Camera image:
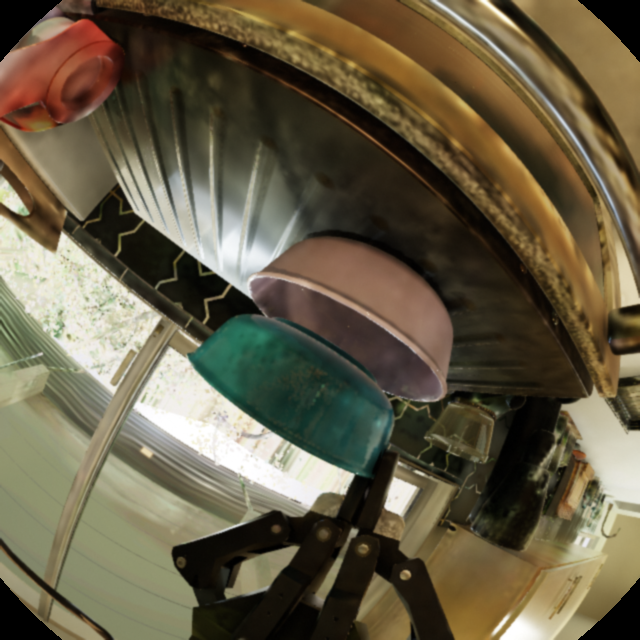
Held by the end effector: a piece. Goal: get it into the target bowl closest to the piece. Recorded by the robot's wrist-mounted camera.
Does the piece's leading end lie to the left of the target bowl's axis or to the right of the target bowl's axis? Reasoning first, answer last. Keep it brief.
Leading end at [323, 353], target bowl at [339, 347]
Gap along the axis ≈ 5.6 mm
Pushed straight in, it lands at [328, 344]
Its miss has a component of 11.2 px to the left
Scale that way ≈ 1.87 px/mm
Offset = 11.2 / 1.87 = 6.0 mm
Answer: left
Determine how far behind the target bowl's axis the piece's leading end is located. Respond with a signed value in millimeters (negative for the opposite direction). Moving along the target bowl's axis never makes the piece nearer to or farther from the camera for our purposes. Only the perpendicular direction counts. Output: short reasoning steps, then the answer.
Leading end at [323, 353], target bowl at [339, 347]
Gap along the axis ≈ 5.6 mm
Pushed straight in, it lands at [328, 344]
Its miss has a component of 3.3 px away from the viewer
Scale that way ≈ 0.44 px/mm
Offset = 3.3 / 0.44 = 7.5 mm
Answer: 7.5
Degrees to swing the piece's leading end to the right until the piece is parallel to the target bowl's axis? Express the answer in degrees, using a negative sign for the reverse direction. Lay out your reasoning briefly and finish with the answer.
Leading end at [323, 353]
30 mm back along its center line: [293, 400]
If it were straight, that would be at [294, 400]
The difference has a component of 1.2 px to the left
At about 1.9 px/mm, that's 1.2 / 1.9 = 0.6 mm
Its rear end leans asin(0.6 / 30) = 1° that way, so its leading end points to the right
Answer: -1
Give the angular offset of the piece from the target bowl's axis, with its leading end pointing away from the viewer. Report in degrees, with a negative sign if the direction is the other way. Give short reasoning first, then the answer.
If it were straight, the piece would be seen about 79° from end-on
It's seen about 80° from end-on
Its rear end leans 80 - 79 = 1° away from the viewer, so its leading end points toward the viewer
Answer: -1
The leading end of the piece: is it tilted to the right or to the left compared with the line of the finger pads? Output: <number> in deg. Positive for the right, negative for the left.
14
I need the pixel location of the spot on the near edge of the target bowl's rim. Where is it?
[363, 314]
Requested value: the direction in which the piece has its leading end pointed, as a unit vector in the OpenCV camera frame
[0.53, -0.81, 0.27]
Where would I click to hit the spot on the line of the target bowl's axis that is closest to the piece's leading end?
[334, 356]
